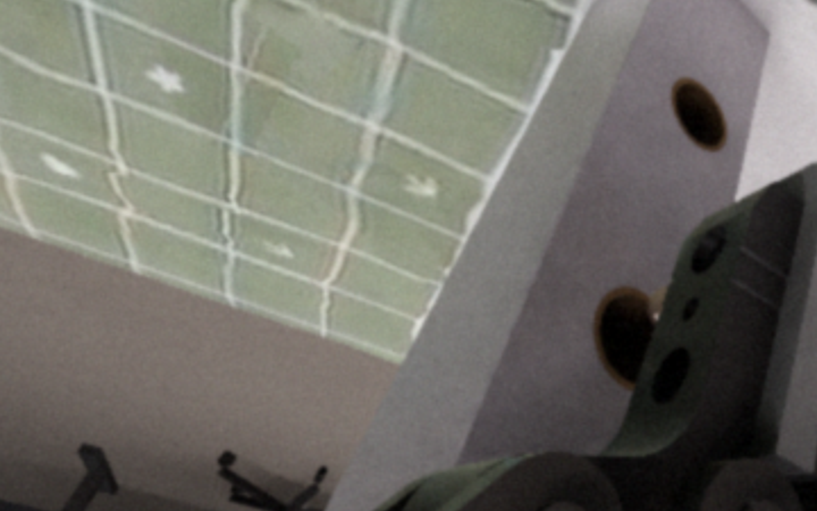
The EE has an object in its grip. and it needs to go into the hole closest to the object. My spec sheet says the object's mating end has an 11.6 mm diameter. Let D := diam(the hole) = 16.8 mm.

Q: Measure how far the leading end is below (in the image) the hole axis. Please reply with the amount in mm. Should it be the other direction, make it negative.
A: -2.6

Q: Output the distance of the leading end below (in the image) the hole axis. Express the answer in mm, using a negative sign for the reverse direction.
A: -2.6

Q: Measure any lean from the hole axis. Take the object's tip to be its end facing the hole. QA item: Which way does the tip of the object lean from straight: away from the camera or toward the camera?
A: The tip leans 12° away from the camera.

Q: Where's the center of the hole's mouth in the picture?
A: [635, 338]

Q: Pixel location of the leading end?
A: [665, 311]

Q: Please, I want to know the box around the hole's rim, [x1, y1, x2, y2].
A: [599, 294, 667, 384]

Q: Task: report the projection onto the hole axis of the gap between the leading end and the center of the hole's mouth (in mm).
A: 9.5

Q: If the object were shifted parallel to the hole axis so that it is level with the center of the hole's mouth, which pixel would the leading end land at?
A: [629, 325]
